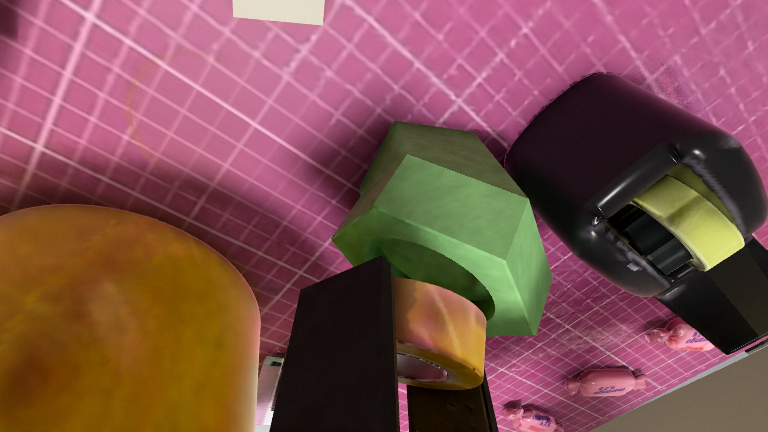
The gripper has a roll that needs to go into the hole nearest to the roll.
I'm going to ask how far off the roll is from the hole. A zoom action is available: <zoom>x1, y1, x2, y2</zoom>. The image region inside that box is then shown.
<zoom>300, 132, 600, 432</zoom>
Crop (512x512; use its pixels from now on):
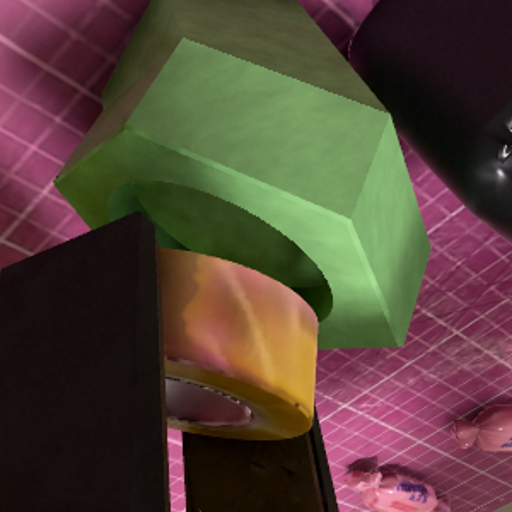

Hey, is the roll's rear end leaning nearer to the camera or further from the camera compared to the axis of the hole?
nearer

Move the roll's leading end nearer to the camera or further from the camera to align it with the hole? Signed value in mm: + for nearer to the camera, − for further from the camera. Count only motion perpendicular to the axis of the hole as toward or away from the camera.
-4

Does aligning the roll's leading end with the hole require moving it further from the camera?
yes

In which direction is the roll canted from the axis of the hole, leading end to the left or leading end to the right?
left

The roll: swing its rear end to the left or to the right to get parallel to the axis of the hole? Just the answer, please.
left
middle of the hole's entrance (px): (212, 259)
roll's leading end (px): (185, 306)
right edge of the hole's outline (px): (325, 318)
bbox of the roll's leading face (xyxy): [61, 244, 318, 352]
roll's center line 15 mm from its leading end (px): (169, 394)
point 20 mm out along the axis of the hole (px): (165, 353)
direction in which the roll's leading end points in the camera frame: [0.21, -0.80, 0.56]
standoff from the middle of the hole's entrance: 12 mm
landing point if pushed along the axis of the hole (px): (213, 249)
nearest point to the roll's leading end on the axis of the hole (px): (184, 315)
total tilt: 16°
